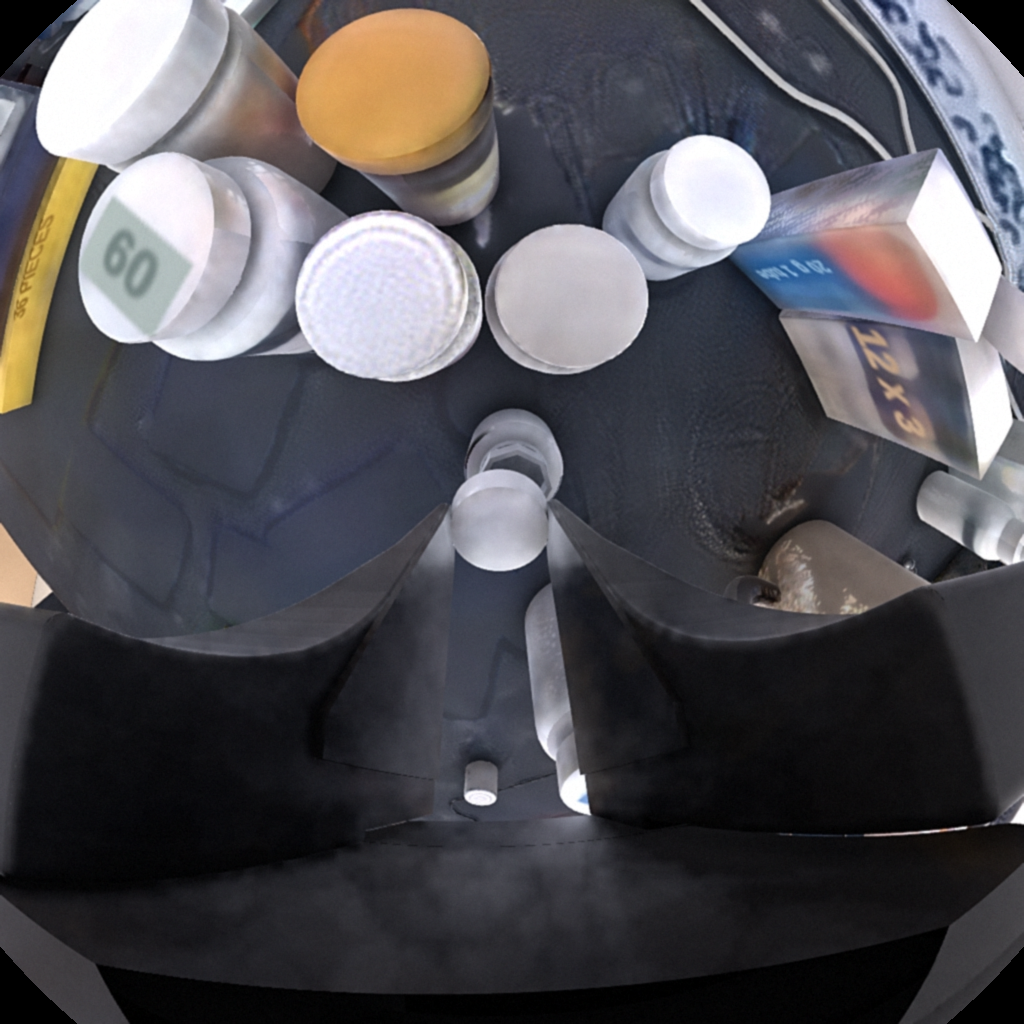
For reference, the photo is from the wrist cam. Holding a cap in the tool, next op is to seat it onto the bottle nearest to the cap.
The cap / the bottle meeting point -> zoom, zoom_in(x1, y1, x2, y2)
zoom_in(400, 380, 600, 580)
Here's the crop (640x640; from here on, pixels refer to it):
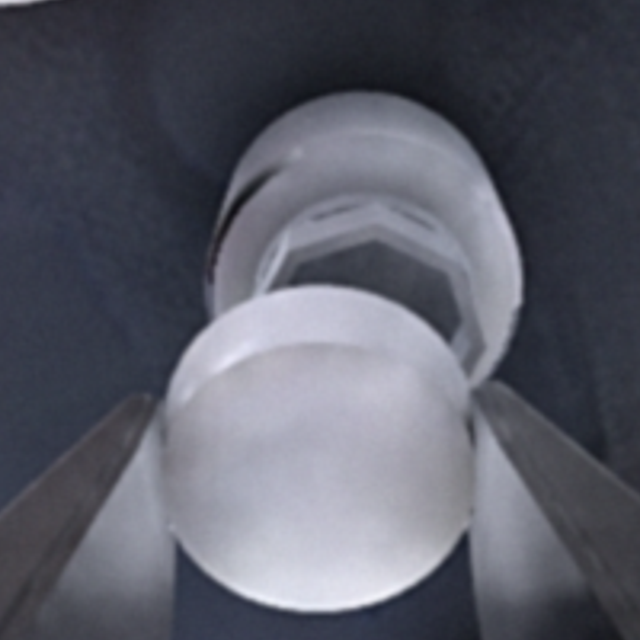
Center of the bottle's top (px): (367, 339)
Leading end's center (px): (319, 418)
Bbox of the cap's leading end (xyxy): [167, 279, 470, 543]
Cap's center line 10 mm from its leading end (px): (319, 479)
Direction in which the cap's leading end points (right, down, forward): [-0.03, -0.51, 0.86]
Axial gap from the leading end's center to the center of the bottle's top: 6.9 mm
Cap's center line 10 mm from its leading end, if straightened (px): (318, 464)
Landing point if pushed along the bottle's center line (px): (319, 389)
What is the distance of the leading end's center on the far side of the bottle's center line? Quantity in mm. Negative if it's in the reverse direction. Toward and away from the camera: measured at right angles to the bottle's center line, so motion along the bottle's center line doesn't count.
+4.7
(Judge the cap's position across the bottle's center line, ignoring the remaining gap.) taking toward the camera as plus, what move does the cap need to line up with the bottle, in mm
+4.7 mm
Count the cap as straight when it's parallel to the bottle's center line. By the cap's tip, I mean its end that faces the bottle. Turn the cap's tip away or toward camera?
away
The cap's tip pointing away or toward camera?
toward
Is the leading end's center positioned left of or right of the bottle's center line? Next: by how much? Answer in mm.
Left, 4.6 mm
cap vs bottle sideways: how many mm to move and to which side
4.6 mm, right
